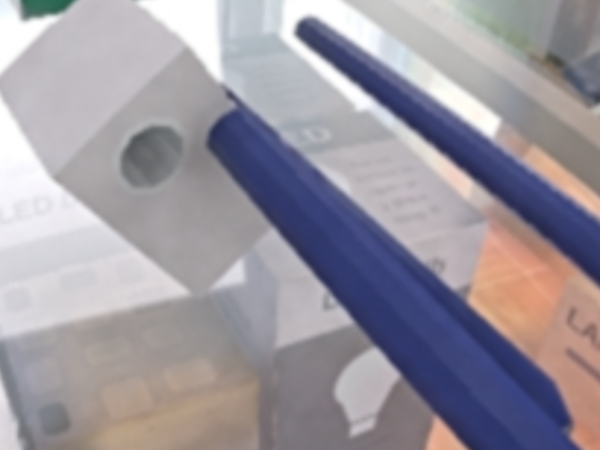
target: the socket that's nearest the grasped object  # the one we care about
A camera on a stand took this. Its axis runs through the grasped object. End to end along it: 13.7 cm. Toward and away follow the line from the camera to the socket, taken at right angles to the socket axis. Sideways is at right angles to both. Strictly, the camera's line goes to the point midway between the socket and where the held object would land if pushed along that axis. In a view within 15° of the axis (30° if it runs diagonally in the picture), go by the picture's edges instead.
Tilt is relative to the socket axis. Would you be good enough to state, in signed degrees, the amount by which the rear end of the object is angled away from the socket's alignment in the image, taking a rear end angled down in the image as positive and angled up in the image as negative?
+4°

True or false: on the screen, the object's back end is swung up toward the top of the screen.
False

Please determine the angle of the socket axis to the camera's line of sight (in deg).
38 deg

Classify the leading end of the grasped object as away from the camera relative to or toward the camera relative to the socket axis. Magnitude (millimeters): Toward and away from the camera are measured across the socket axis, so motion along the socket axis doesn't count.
Away, 5.3 mm

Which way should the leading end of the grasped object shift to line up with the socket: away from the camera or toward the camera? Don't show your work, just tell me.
Toward

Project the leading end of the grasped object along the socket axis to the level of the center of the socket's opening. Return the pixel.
[224, 125]

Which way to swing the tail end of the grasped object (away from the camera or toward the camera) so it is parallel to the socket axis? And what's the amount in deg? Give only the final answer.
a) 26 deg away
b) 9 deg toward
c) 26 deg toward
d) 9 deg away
b

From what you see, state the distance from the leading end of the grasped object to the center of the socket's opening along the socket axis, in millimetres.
2.0 mm

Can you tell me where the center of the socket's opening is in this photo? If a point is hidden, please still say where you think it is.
[152, 157]

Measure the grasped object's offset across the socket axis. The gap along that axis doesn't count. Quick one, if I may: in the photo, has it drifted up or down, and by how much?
Up, 9.8 mm

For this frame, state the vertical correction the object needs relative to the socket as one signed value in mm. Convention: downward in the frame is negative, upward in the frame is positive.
-9.8 mm

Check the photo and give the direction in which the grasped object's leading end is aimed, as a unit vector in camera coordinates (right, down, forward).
[-0.65, -0.68, 0.33]

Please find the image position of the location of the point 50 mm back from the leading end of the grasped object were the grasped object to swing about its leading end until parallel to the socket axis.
[490, 365]

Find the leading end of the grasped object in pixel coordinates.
[231, 132]
